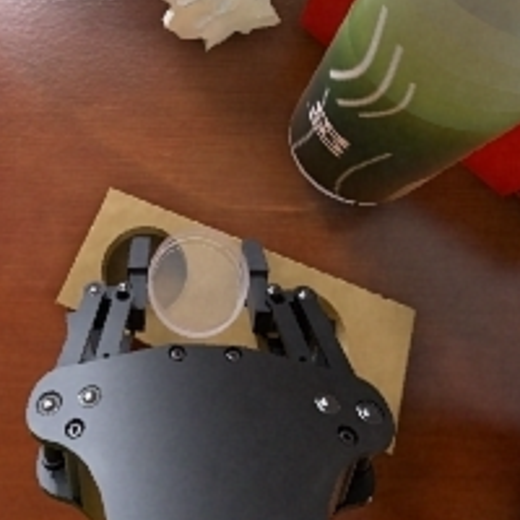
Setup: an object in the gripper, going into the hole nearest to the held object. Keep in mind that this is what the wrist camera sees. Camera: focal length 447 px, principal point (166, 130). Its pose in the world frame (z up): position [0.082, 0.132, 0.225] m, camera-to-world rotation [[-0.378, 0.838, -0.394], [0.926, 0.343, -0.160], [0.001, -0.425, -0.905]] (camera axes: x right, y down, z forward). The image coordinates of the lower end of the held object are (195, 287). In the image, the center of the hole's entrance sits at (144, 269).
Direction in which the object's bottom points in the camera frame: [-0.01, 0.51, 0.86]
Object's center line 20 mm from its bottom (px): (198, 276)

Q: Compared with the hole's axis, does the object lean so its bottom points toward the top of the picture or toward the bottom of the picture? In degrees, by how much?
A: Down, 5 degrees
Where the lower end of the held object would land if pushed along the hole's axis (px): (192, 292)

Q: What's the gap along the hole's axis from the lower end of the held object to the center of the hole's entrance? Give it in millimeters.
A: Unclear from nearly end-on: probably 7 to 29 mm. A look from the side would settle it.

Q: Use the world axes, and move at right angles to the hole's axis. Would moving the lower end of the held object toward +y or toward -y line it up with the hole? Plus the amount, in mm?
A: -y, 23.2 mm

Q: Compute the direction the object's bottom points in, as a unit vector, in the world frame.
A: [0.09, 0.03, -1.00]

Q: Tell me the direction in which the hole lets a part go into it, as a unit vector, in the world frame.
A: [0.00, 0.00, -1.00]
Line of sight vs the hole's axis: 8 degrees
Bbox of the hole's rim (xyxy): [100, 226, 187, 315]
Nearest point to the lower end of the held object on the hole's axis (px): (142, 262)

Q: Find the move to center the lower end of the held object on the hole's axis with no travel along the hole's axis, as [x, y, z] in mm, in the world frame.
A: [-1.0, -23.2, 0.0]

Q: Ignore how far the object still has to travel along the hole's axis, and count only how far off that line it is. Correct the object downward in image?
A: No

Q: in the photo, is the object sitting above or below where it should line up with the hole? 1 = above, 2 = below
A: 2
